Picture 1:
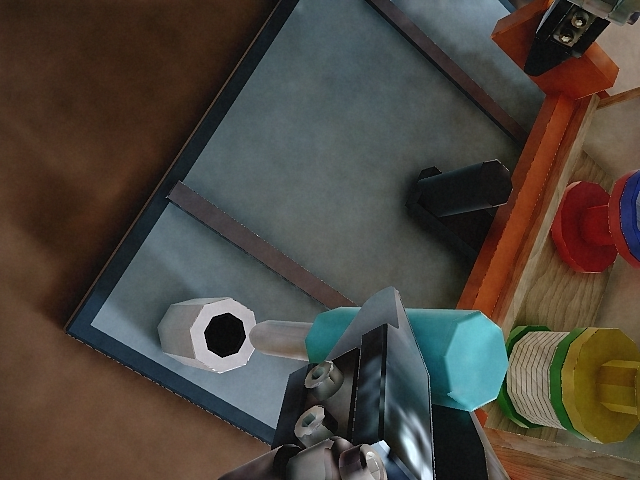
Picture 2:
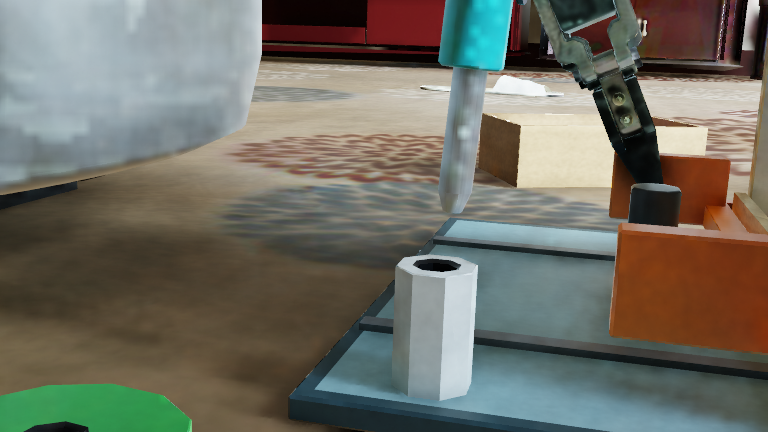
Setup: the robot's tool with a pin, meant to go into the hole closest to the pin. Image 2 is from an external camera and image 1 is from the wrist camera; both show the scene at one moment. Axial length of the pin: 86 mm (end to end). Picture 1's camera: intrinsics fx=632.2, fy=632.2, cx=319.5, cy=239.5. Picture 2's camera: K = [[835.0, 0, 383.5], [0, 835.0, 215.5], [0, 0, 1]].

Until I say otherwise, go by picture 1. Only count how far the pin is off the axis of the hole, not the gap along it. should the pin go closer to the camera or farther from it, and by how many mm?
closer to the camera, 4 mm

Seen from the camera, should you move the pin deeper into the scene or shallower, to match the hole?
Shallower

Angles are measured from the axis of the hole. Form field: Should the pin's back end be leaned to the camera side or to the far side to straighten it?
The back end should be leaned 4° to the camera side.

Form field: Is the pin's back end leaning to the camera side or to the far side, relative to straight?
The back end leans 4° to the far side.

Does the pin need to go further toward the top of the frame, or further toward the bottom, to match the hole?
Further toward the bottom
